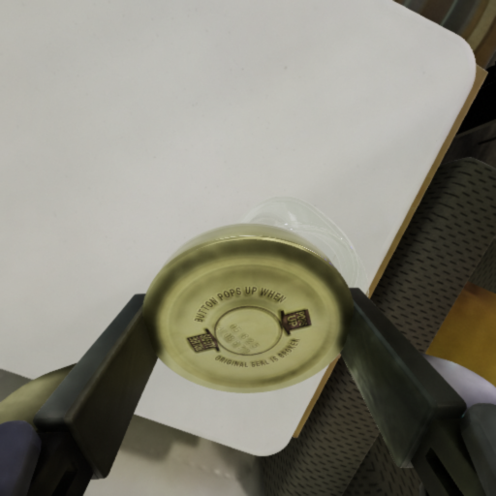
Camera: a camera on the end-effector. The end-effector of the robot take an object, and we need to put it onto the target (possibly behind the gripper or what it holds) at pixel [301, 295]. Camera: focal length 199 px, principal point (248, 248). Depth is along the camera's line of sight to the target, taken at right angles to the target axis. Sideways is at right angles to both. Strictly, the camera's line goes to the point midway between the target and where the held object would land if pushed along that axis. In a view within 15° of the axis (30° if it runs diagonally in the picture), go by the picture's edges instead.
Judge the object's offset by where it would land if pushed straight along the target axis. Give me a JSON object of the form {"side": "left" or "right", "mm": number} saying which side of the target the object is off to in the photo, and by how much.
{"side": "left", "mm": 21.0}
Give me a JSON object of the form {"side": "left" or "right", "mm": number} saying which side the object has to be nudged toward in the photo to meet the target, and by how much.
{"side": "right", "mm": 21.0}
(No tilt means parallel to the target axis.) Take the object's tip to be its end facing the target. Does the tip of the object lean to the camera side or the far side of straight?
It leans to the camera side, by 16°.
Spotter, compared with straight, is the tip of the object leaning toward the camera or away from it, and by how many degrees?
Toward the camera, 16°
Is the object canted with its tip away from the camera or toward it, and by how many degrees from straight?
Tip toward the camera, 16°
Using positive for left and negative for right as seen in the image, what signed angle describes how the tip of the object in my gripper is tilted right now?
-6°
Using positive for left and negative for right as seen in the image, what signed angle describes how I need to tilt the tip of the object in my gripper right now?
6°
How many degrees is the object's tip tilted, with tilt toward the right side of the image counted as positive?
6°
